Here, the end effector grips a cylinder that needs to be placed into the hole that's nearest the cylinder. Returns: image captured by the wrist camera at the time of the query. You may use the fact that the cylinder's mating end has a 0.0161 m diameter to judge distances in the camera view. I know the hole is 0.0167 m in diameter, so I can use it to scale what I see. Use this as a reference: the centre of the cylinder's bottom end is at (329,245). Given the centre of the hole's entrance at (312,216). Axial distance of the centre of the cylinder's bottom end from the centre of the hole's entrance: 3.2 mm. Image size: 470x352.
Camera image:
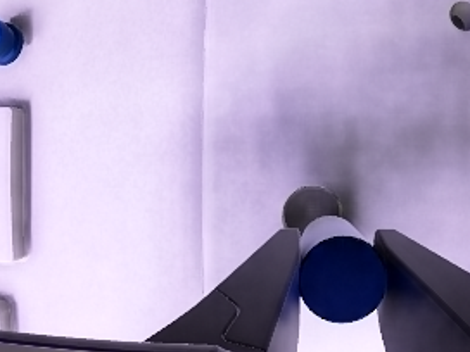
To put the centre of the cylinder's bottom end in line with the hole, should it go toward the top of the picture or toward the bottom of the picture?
up
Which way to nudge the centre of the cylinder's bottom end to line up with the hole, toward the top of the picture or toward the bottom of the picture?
up
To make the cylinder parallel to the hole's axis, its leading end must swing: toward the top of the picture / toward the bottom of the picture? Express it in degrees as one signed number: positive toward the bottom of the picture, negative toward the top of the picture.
-1
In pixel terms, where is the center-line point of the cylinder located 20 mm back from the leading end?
(334,256)
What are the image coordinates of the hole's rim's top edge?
(312,185)
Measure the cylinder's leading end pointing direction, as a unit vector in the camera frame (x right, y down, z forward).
[0.01, -0.02, 1.00]
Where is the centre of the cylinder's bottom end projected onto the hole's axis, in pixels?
(313,217)
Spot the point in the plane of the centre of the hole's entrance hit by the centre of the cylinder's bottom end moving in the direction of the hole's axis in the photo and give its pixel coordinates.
(329,243)
